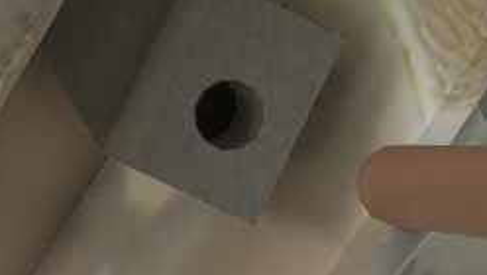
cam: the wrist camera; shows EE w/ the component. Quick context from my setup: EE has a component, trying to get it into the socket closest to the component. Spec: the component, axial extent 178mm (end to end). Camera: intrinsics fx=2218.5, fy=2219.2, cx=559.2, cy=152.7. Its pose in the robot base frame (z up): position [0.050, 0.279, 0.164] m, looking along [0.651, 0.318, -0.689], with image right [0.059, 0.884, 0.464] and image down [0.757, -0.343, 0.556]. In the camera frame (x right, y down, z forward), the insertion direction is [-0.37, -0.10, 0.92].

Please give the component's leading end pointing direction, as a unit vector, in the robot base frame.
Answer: [0.58, -0.02, -0.82]

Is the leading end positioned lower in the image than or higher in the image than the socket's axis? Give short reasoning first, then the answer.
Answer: Leading end at (396, 184), socket at (229, 114)
Gap along the axis ≈ 81.1 mm
Pushed straight in, it lands at (232, 125)
Its miss has a component of 11.1 px toward the bottom of the picture
Scale that way ≈ 6.65 px/mm
Offset = 11.1 / 6.65 = 1.7 mm
So: Lower

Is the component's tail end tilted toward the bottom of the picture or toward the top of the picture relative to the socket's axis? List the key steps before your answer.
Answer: Leading end at (396, 184)
20 mm back along its center line: (450, 189)
If it were straight, that would be at (452, 205)
The difference has a component of 15.9 px toward the top of the picture
At about 9.22 px/mm, that's 15.9 / 9.22 = 1.7 mm
Its tail end leans asin(1.7 / 20) = 5° that way, so its leading end points toward the bottom of the picture
So: Up

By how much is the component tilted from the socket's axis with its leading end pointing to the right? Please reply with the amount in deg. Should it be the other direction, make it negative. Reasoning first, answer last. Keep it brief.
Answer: Leading end at (396, 184)
20 mm back along its center line: (450, 189)
If it were straight, that would be at (452, 205)
The difference has a component of 1.9 px to the left
At about 8.8 px/mm, that's 1.9 / 8.8 = 0.2 mm
Its tail end leans asin(0.2 / 20) = 1° that way, so its leading end points to the right
So: 1

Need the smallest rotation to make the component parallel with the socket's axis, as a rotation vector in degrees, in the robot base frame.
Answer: [1, 5, 0]

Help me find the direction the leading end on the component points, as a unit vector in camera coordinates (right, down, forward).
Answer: [-0.36, -0.01, 0.93]

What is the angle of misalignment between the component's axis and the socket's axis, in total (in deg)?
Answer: 5°
